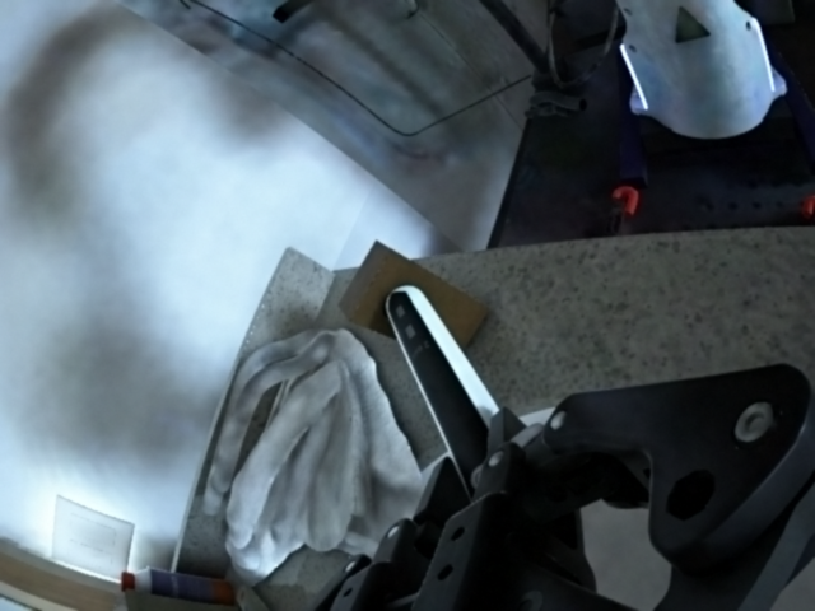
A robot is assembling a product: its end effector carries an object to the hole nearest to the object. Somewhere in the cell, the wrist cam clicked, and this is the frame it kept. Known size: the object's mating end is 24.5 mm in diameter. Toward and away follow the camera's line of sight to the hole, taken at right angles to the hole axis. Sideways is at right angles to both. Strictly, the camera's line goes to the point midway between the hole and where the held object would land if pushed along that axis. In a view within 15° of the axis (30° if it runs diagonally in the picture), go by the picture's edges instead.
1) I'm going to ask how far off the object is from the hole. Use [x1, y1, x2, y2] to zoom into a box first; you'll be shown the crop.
[360, 250, 530, 420]
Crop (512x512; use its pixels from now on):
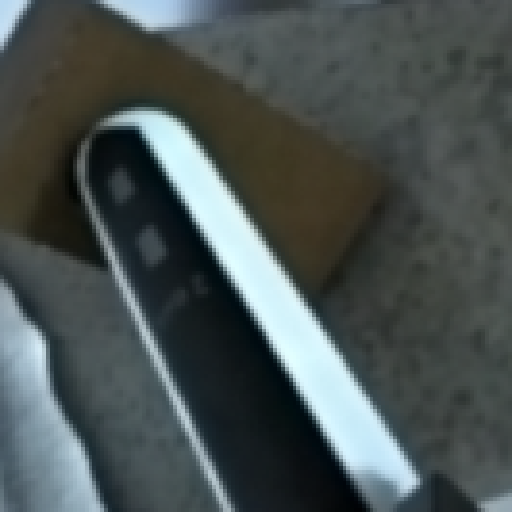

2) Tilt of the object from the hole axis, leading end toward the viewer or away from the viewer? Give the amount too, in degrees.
away, 2°

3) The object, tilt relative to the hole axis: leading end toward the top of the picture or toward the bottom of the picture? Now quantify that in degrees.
up, 12°

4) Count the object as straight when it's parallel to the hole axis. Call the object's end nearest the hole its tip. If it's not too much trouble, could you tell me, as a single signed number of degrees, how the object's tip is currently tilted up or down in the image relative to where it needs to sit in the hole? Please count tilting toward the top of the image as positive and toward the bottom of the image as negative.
+12°

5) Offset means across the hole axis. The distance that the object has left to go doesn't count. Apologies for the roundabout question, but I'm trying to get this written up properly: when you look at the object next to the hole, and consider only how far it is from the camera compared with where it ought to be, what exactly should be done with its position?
Move it farther from the camera

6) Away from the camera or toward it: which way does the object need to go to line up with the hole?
away

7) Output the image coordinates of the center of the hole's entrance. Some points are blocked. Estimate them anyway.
[130, 168]

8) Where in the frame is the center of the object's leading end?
[133, 156]

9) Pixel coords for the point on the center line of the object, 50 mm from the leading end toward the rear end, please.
[216, 312]

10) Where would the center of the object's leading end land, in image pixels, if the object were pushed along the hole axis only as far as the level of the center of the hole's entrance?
[117, 143]

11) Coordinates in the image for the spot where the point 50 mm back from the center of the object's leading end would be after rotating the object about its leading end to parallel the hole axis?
[267, 272]

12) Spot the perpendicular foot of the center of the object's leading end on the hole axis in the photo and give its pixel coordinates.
[145, 181]
